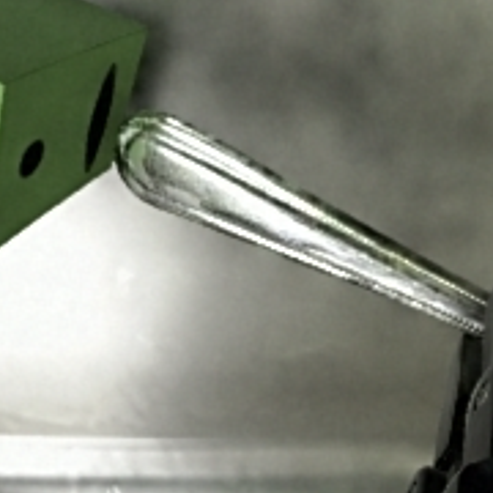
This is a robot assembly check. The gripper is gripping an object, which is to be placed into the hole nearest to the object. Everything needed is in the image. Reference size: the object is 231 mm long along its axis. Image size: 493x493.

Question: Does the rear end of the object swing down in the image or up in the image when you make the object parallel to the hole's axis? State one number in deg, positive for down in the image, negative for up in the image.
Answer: 0
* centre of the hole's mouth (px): x=99, y=119
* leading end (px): x=116, y=138
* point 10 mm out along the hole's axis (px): x=135, y=137
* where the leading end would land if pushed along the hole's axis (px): x=95, y=127
